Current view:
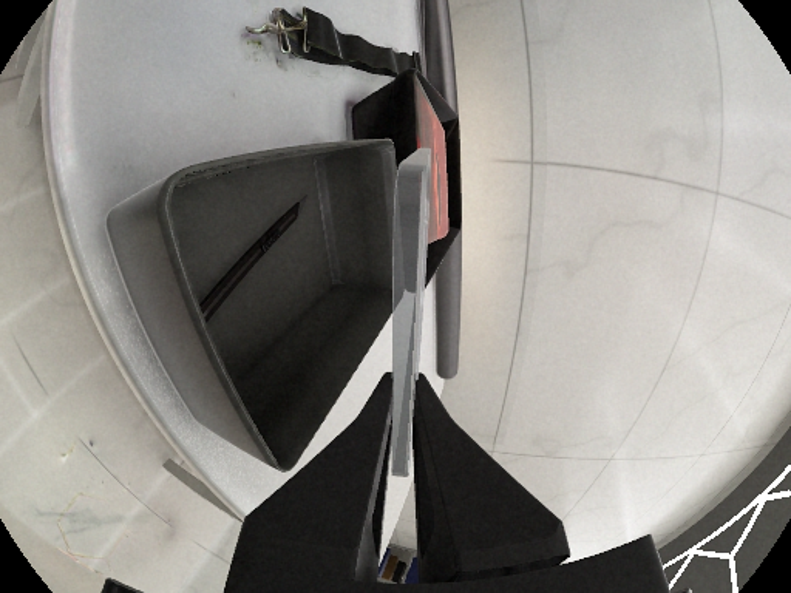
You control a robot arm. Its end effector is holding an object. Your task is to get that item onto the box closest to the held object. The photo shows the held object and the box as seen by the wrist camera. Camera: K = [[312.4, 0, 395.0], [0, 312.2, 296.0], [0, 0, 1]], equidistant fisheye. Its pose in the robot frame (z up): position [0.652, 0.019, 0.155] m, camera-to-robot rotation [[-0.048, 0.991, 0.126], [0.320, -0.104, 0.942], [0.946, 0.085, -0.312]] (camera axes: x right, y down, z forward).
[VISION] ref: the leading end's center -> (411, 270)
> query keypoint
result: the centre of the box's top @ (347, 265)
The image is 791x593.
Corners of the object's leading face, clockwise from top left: (394, 167), (420, 147), (415, 294), (391, 485)
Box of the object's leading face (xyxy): [391, 147, 420, 485]
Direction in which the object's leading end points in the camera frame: [-0.99, -0.06, 0.09]
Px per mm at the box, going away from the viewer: 0.8
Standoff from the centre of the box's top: 30 mm
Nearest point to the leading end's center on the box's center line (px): (398, 268)
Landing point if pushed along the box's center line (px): (366, 267)
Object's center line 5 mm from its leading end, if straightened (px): (419, 270)
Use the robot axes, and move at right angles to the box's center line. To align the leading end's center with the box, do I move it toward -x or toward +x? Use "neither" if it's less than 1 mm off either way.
-x
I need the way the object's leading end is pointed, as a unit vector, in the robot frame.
[0.00, -0.23, -0.97]
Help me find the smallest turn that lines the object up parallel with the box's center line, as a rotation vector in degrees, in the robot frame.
[13, 0, 0]
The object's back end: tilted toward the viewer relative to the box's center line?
No
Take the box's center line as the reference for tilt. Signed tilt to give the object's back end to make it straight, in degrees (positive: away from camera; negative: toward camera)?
-13°
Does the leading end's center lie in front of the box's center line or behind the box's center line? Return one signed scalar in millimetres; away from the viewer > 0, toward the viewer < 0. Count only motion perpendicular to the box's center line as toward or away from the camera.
26
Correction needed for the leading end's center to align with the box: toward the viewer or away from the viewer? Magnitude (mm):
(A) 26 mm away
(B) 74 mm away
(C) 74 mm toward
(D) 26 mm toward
D
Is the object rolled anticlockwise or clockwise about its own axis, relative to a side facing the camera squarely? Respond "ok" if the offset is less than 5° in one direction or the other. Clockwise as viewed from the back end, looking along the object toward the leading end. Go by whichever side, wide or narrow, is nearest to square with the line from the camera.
Anticlockwise
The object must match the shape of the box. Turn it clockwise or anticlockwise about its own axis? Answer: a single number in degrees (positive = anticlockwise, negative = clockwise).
0
